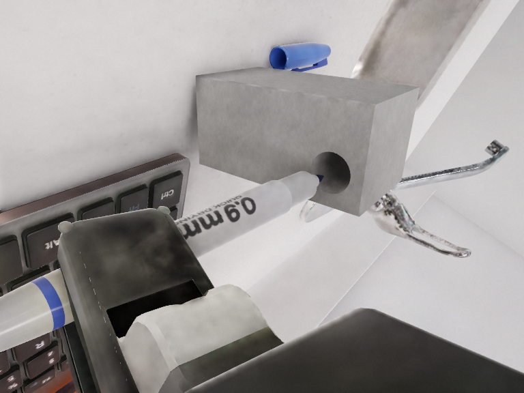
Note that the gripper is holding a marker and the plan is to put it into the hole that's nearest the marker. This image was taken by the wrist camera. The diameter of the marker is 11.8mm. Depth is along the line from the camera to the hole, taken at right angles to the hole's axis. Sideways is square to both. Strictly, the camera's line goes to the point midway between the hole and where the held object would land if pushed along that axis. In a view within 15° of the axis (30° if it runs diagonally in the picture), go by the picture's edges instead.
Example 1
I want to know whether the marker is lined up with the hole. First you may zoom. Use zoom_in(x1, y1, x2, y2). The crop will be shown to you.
zoom_in(250, 130, 370, 250)
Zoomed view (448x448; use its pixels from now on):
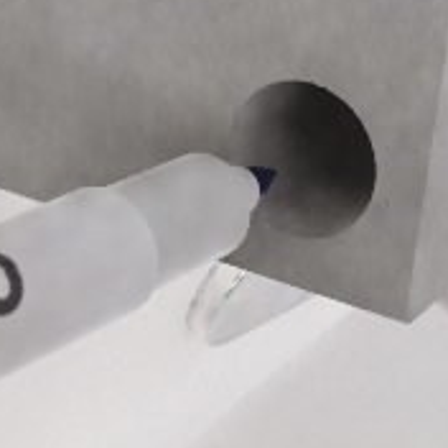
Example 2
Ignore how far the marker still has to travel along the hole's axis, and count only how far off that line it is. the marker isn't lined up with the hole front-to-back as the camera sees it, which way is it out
back, away from the camera
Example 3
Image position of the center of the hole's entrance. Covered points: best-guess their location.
(300, 160)
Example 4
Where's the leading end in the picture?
(273, 172)
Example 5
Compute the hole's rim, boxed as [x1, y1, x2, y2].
[229, 80, 375, 238]
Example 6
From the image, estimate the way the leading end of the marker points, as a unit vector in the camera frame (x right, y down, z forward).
[0.62, -0.27, 0.74]
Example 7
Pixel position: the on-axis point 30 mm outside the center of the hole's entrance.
(139, 257)
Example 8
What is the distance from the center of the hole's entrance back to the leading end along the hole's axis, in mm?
3 mm
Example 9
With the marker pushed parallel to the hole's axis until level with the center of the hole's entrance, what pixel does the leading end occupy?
(286, 165)
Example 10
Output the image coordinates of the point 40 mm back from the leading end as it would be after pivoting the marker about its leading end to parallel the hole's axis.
(39, 312)
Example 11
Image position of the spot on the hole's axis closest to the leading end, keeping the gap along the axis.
(287, 168)
